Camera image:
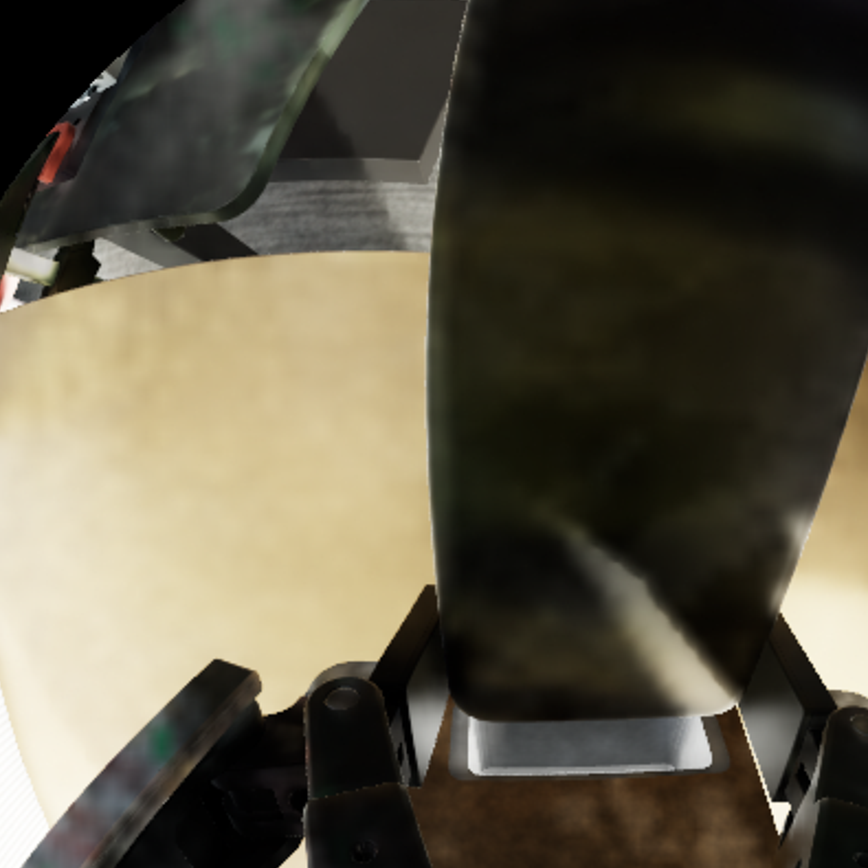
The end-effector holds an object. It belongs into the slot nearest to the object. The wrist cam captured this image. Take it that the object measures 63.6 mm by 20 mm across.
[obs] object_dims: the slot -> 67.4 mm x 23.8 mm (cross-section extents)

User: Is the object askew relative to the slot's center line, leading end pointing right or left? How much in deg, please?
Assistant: 0°
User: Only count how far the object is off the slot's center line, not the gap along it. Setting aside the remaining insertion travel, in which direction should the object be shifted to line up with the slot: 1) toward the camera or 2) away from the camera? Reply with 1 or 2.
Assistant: 2
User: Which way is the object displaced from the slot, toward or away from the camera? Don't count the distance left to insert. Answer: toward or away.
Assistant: toward
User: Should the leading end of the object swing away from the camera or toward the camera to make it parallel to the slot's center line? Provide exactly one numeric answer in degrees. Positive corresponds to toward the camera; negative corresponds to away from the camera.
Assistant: 1
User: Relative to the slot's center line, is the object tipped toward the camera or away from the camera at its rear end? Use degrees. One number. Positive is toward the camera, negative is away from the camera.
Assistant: 1
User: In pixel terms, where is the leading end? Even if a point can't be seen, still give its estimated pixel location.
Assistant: [595, 690]
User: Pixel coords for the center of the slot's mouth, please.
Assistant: [589, 737]
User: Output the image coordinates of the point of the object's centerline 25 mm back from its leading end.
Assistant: [606, 607]
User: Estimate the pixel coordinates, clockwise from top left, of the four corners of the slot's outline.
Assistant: [470, 704], [696, 702], [714, 767], [466, 774]
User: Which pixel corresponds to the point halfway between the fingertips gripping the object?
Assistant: [601, 625]
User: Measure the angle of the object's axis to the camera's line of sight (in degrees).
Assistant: 40
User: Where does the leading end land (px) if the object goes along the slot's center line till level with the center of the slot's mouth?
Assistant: [586, 762]
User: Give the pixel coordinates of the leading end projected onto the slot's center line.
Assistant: [599, 663]
